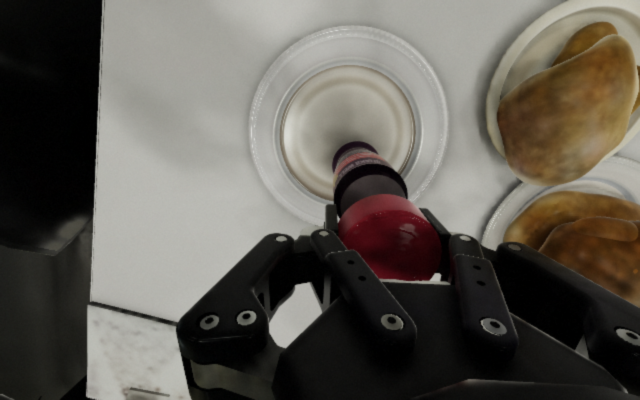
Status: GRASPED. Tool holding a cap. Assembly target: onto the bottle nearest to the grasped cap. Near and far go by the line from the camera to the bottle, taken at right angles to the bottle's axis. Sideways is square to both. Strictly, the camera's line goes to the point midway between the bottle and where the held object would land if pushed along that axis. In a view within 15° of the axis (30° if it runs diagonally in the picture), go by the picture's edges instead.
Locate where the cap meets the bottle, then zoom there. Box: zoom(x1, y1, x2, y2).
zoom(300, 140, 450, 290)
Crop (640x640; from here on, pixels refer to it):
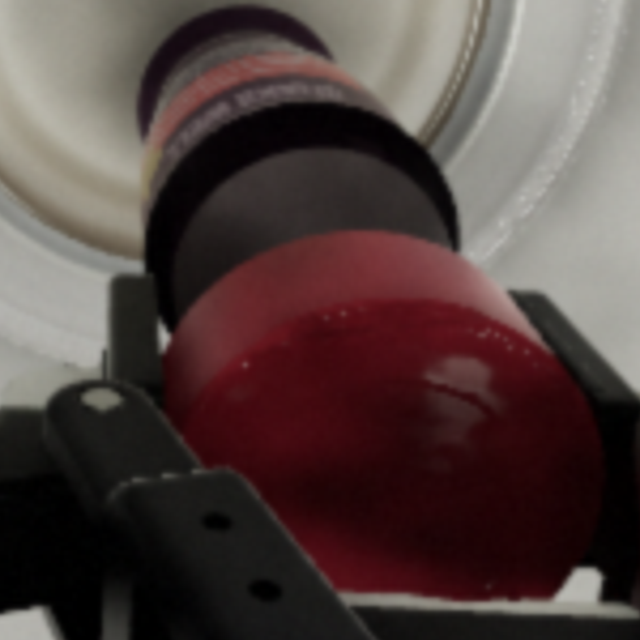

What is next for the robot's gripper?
Shift the cap 2.5 mm to the right and 4.4 mm nearer to the camera. Then push it straight on.

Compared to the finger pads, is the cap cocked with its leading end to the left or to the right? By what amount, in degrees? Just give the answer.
0°
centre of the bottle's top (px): [312, 282]
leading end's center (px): [344, 411]
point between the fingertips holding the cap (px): [315, 335]
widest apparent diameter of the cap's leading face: 393 px
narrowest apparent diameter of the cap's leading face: 338 px
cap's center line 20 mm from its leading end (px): [378, 499]
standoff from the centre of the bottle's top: 30.5 mm
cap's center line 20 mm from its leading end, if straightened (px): [378, 499]
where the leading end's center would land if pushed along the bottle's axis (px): [306, 312]
